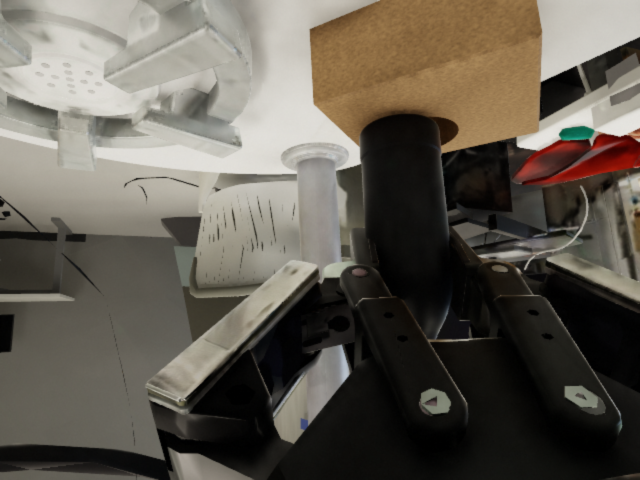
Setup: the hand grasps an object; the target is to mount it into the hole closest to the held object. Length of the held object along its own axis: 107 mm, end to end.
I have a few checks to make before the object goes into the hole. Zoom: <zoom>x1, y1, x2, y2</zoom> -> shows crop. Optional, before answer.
<zoom>270, 0, 600, 330</zoom>
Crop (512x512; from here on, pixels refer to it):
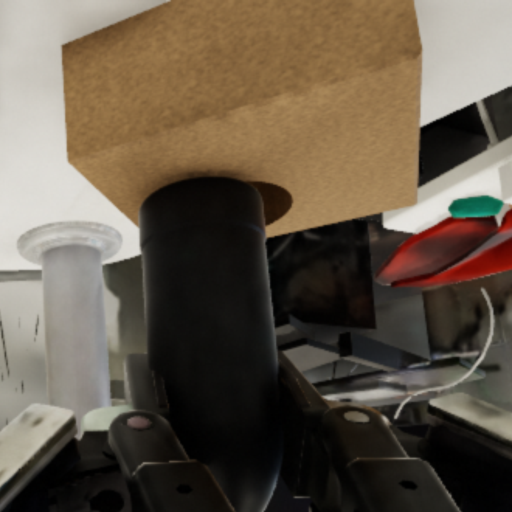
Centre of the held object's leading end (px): [198, 203]
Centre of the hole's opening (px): [227, 212]
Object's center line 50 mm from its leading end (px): [213, 391]
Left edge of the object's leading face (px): [137, 211]
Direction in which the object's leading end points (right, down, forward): [-0.03, -0.98, 0.19]

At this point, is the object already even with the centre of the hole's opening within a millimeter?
Yes
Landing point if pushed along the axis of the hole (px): [198, 200]
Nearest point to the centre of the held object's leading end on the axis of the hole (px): [227, 214]

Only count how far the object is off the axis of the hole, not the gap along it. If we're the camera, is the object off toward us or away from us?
toward us

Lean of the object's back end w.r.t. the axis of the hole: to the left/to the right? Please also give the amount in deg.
Left, 1 degree
